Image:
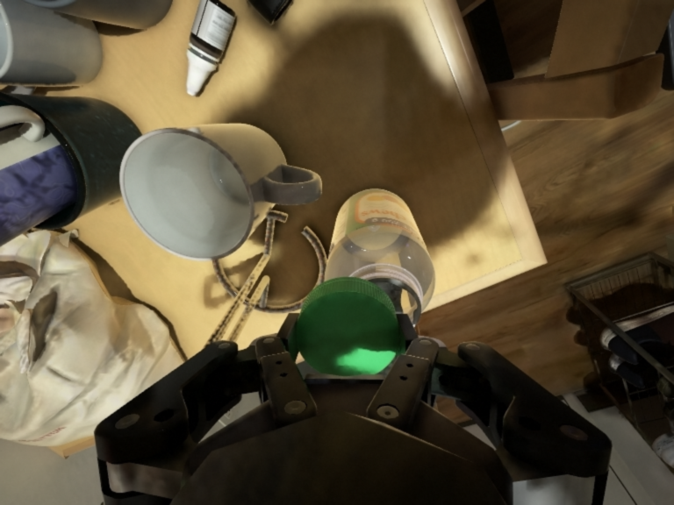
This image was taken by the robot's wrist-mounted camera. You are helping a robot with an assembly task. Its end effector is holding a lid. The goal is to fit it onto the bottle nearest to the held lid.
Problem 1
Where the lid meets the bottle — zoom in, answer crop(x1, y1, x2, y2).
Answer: crop(250, 170, 510, 430)
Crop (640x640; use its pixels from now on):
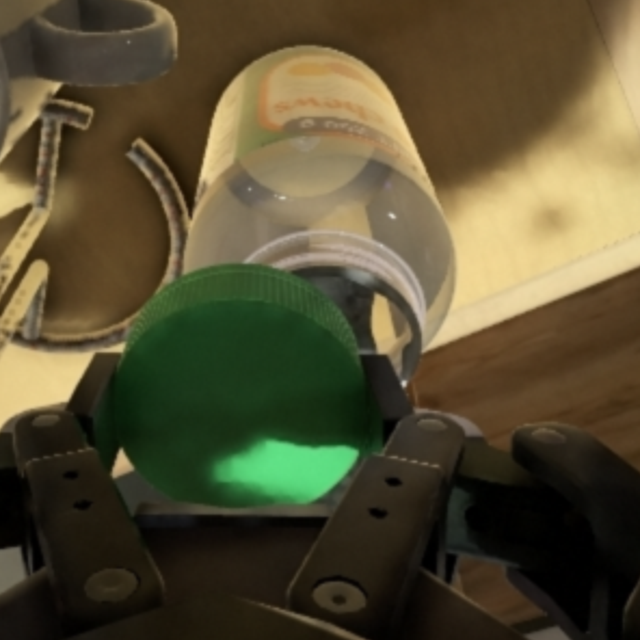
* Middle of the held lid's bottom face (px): [240, 370]
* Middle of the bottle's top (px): [324, 347]
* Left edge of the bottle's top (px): [227, 347]
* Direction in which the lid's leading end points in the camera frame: [0.06, -0.33, 0.94]
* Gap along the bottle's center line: 6.4 mm
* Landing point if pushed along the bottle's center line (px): [241, 354]
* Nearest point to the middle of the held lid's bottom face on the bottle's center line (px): [325, 363]
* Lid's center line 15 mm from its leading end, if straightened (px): [238, 412]
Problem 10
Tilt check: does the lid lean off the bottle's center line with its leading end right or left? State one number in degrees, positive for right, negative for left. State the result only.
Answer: -1
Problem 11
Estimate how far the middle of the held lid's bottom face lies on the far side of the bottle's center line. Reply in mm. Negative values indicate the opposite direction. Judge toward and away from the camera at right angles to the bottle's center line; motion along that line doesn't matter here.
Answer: +2.4
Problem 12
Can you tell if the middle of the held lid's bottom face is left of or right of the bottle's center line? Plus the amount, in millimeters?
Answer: Left, 20.9 mm
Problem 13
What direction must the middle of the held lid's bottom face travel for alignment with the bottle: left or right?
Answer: Right
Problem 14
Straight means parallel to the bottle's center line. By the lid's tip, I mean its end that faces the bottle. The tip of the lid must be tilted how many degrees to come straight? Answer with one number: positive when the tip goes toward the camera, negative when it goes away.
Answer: +7°
